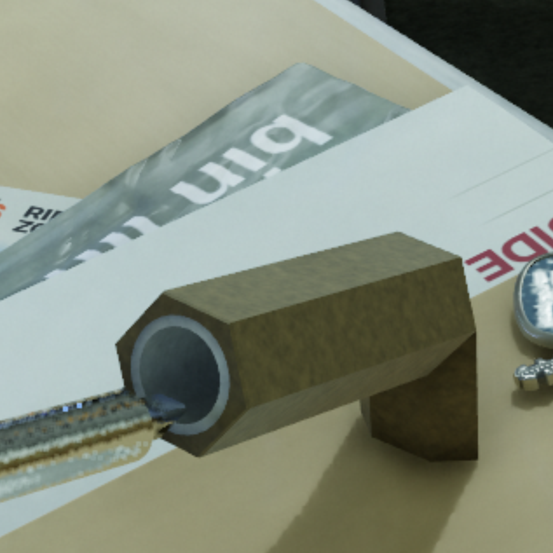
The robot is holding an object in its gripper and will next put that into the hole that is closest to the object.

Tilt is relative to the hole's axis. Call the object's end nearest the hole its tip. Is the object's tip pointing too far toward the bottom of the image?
Yes
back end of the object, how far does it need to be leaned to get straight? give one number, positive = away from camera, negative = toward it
-3.4°
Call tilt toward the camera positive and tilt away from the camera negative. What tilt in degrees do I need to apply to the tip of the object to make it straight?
-3.4°
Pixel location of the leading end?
x=184, y=408
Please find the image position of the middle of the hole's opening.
x=179, y=375
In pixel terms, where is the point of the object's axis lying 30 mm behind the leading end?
x=22, y=455
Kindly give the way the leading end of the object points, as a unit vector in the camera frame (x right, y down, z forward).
[0.72, -0.19, 0.67]
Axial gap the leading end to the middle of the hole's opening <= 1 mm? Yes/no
yes
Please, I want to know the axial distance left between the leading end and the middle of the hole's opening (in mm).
0.3 mm
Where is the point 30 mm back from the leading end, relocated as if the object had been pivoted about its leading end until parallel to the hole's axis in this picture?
x=34, y=458
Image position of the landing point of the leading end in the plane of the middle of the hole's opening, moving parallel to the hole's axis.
x=185, y=408
